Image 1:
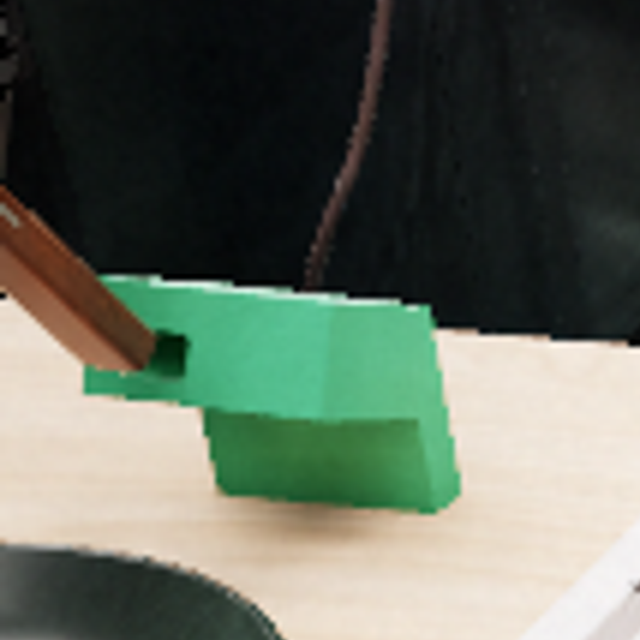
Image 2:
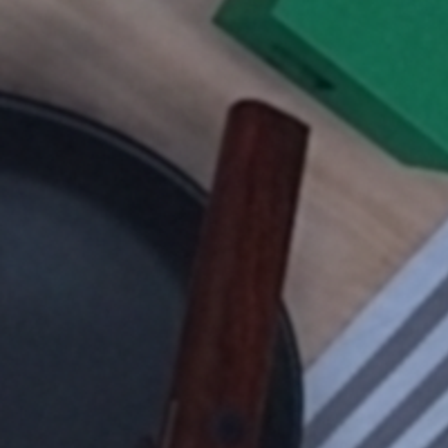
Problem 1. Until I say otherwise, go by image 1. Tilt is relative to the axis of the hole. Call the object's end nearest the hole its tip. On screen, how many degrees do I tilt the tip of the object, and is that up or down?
27°, up

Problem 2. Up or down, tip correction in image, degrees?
Up 27°

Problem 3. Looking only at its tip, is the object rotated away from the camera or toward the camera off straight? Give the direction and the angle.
Away from the camera, 9°

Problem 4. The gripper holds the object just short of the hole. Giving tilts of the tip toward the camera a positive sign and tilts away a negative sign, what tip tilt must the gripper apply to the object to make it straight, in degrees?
+9°
